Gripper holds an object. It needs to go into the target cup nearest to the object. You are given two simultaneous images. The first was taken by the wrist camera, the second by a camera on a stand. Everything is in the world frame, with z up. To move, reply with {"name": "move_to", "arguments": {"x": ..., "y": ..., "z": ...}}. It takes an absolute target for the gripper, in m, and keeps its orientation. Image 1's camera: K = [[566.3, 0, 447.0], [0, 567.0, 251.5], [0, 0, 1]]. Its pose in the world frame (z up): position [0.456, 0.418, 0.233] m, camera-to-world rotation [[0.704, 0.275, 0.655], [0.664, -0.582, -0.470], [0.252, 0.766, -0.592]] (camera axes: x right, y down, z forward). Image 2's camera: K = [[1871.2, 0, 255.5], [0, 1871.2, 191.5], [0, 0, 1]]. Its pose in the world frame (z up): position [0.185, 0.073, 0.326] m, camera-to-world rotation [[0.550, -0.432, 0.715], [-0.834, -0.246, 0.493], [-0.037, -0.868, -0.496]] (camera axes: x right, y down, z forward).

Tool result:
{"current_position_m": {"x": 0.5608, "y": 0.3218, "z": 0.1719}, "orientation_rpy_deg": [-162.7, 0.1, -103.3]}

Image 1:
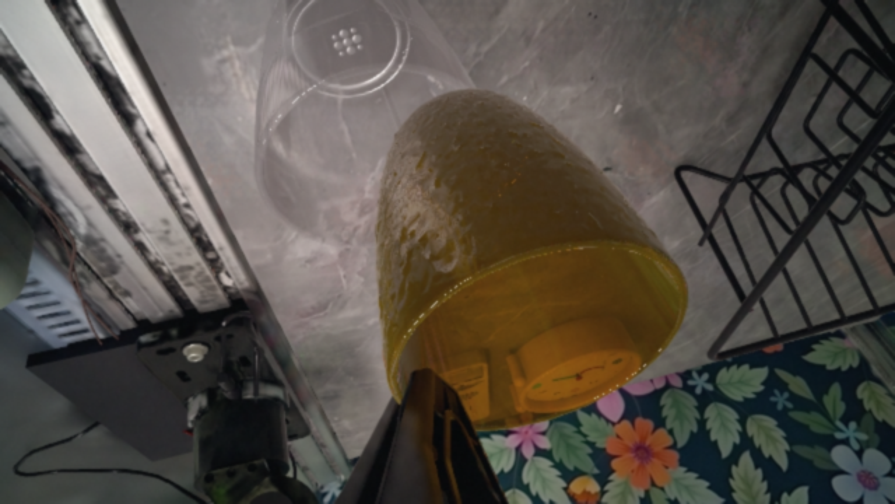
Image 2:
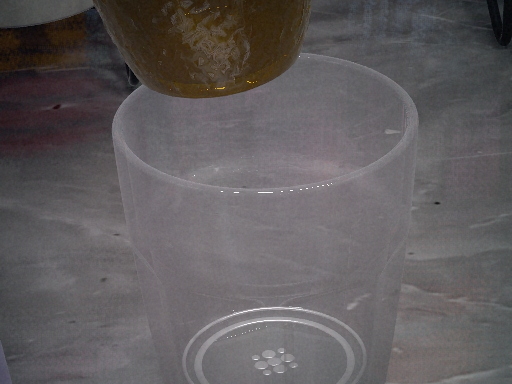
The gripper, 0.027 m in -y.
{"name": "move_to", "arguments": {"x": 0.5608, "y": 0.2948, "z": 0.1719}}
